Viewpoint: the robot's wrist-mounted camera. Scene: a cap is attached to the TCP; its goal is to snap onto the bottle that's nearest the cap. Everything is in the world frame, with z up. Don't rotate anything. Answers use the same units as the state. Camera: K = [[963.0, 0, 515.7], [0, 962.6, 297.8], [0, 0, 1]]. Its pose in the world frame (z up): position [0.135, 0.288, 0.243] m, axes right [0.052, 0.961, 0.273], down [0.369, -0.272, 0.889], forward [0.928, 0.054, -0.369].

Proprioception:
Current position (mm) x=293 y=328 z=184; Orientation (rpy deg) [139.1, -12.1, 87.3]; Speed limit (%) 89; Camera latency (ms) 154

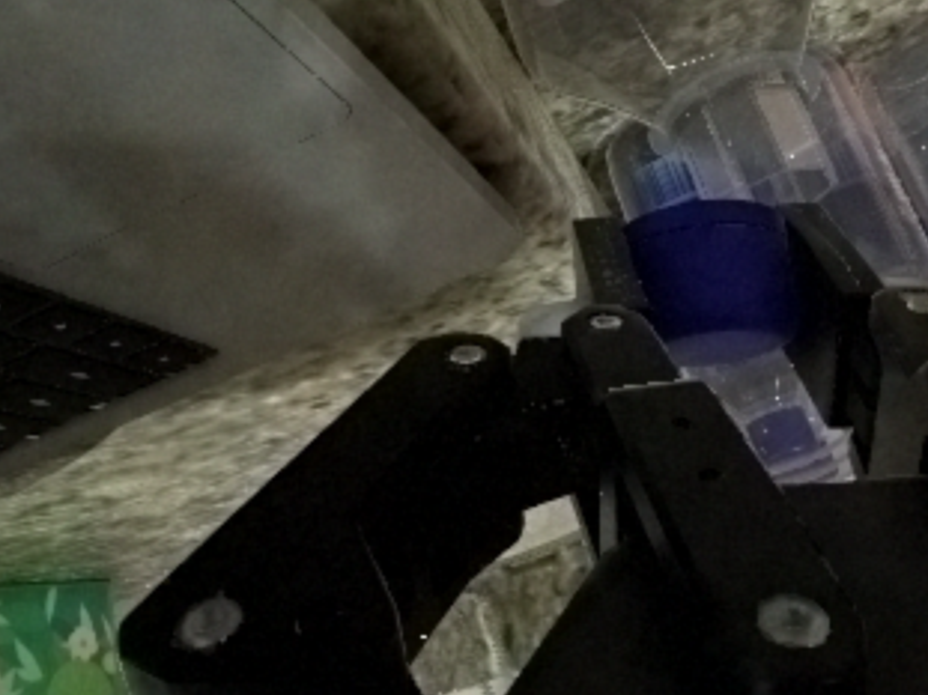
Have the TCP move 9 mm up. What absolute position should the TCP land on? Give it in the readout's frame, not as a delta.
x=293 y=328 z=193

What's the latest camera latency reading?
154 ms
